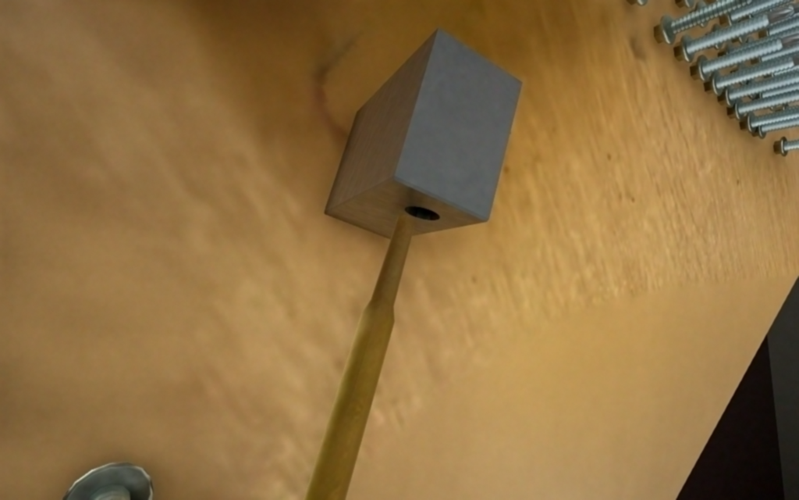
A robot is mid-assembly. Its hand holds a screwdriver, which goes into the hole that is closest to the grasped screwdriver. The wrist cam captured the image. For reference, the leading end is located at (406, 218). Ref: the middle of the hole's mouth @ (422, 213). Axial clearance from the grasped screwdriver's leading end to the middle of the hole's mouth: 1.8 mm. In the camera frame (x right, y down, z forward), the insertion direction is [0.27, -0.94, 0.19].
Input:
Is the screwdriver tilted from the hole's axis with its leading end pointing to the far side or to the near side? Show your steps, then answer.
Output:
Leading end at (406, 218)
30 mm back along its center line: (360, 375)
If it were straight, that would be at (362, 375)
The difference has a component of 1.7 px to the near side
At about 0.68 px/mm, that's 1.7 / 0.68 = 2.5 mm
Its back end leans asin(2.5 / 30) = 5° that way, so its leading end points to the far side
Answer: far side
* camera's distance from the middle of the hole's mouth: 8.1 cm
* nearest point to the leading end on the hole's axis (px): (419, 222)
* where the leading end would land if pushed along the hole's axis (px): (409, 209)
